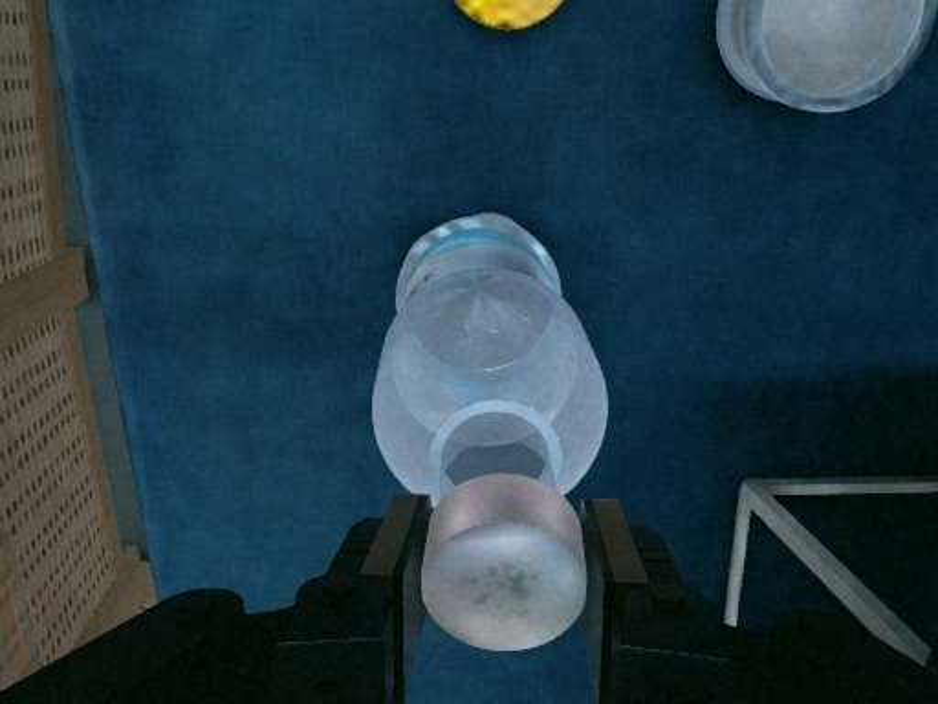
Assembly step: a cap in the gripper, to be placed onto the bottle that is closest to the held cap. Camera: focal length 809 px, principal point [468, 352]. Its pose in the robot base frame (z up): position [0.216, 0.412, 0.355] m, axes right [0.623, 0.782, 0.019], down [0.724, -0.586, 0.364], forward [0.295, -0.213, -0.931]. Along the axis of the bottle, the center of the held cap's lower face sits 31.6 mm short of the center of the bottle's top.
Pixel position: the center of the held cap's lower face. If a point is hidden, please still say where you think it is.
[504, 537]
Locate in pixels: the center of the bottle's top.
[494, 461]
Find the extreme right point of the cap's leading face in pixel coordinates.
[581, 533]
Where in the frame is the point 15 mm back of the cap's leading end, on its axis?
[503, 591]
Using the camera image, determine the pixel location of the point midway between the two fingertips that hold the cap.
[504, 557]
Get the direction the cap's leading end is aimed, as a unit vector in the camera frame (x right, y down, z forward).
[0.05, -0.43, 0.90]
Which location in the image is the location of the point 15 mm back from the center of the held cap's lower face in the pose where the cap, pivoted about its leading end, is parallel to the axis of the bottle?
[509, 586]
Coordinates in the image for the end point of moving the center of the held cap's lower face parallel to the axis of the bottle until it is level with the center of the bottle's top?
[496, 458]
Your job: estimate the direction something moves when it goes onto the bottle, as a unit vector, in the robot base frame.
[0.00, 0.00, -1.00]
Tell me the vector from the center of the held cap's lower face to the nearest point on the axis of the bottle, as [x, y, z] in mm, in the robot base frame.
[0.3, -0.6, 0.0]
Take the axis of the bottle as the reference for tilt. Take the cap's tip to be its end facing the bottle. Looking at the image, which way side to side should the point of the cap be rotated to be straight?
Left
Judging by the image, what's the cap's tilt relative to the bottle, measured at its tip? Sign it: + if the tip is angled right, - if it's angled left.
4°
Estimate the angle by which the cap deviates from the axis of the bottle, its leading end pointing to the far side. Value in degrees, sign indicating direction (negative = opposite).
-3
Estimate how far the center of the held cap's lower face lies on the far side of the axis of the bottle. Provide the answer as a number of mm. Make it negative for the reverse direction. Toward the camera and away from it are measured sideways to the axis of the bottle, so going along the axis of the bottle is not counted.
-0.5
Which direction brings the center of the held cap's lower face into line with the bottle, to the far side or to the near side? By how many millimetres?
Far side, 0.5 mm
